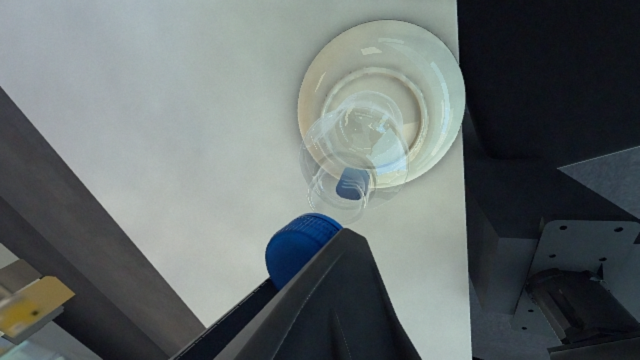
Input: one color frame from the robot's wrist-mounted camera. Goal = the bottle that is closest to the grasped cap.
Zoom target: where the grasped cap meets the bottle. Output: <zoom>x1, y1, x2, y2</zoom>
<zoom>210, 150, 400, 340</zoom>
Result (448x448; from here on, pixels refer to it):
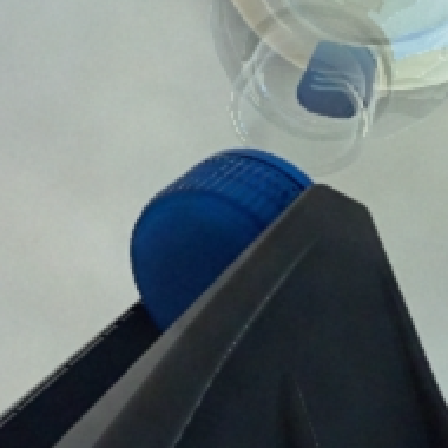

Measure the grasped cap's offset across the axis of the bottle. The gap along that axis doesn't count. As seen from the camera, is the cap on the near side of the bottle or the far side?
far

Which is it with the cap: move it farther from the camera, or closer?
Move it closer to the camera, 14.9 mm.

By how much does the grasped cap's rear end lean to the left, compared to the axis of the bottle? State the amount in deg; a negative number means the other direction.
15

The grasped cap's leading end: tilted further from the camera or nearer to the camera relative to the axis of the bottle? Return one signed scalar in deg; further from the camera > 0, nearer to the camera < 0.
8

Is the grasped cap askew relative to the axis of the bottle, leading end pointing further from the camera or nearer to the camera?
Further
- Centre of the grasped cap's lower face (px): [259, 233]
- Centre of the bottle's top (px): [296, 120]
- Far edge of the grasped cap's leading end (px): [231, 293]
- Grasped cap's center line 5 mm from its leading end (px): [245, 249]
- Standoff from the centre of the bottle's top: 14.4 mm
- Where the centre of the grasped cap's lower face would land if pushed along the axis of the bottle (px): [280, 179]
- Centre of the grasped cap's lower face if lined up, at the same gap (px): [275, 170]
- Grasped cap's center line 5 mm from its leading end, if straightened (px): [250, 256]
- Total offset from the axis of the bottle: 15.0 mm
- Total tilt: 17°
